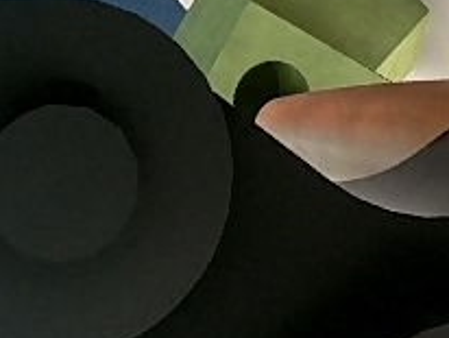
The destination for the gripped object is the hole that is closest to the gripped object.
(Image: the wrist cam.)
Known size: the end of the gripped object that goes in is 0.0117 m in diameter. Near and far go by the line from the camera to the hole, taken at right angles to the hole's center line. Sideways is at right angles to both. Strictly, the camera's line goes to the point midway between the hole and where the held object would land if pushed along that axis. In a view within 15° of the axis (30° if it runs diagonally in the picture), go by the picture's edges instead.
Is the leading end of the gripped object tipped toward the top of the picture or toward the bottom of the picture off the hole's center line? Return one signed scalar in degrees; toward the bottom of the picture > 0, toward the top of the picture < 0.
6.4
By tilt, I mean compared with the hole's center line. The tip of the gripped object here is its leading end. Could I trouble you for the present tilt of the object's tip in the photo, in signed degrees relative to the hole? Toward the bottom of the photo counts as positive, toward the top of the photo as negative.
+6.4°
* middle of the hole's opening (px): (272, 100)
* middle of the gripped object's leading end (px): (281, 128)
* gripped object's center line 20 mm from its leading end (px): (327, 135)
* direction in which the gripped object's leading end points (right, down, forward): [-0.33, 0.05, 0.94]
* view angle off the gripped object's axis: 18.1°
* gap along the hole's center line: 12.2 mm
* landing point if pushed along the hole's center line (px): (258, 116)
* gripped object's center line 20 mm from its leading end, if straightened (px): (324, 152)
